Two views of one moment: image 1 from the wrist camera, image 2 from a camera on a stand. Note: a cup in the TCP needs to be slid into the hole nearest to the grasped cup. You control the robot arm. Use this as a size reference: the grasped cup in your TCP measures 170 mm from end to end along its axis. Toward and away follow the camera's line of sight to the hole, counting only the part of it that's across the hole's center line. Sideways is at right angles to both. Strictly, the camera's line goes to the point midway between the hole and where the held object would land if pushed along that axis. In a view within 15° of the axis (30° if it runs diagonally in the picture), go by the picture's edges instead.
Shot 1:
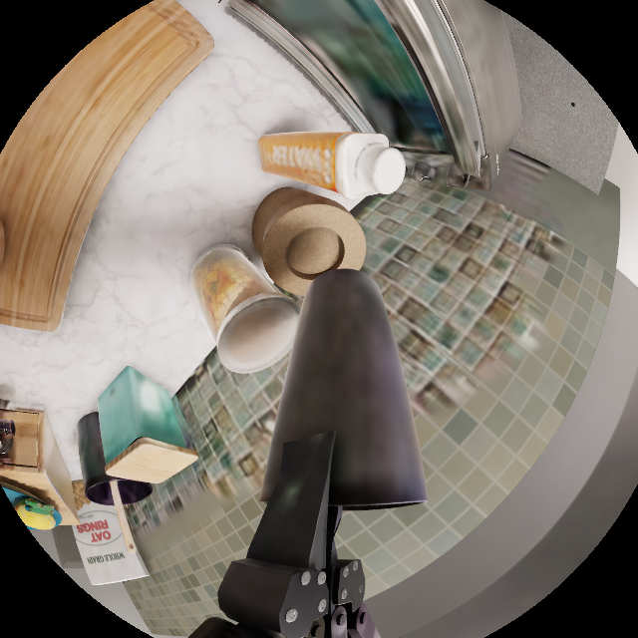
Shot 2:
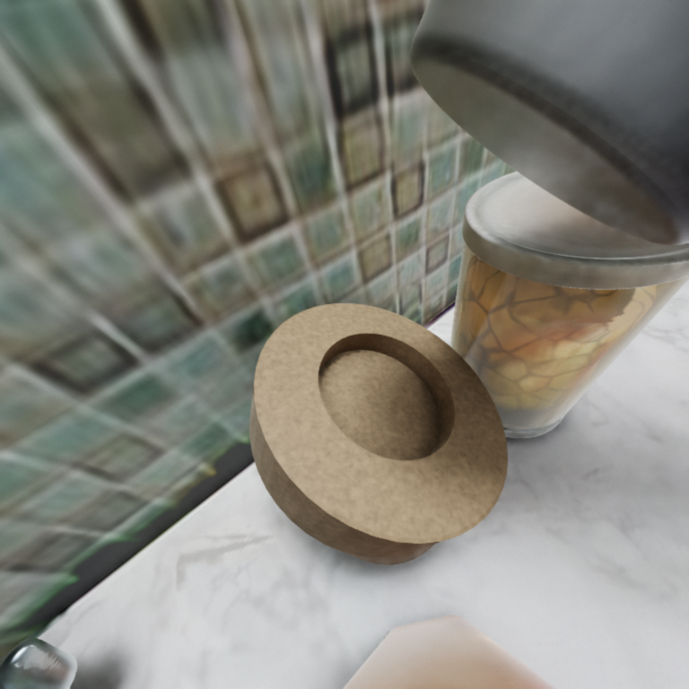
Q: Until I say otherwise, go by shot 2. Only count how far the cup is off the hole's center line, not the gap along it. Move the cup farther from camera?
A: Yes
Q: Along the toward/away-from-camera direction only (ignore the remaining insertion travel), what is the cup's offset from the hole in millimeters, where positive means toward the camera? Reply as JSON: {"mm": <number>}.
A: {"mm": 12.9}
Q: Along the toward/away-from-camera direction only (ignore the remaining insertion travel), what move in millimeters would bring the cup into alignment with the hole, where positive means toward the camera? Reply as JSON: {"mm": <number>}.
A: {"mm": -12.9}
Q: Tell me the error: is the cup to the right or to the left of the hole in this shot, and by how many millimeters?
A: To the left, 4.4 millimeters
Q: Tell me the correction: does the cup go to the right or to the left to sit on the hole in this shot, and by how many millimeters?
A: To the right, 4.4 millimeters
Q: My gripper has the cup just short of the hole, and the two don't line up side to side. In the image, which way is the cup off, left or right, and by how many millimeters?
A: Left, 4.4 mm
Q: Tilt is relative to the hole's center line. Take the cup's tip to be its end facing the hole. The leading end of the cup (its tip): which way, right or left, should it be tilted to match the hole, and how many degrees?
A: Right, 8°
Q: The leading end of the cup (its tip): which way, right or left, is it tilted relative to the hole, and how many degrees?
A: Left, 8°
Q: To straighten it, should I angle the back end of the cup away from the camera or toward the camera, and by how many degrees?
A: Toward the camera, 8 degrees
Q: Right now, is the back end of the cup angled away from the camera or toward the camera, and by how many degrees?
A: Away from the camera, 8 degrees
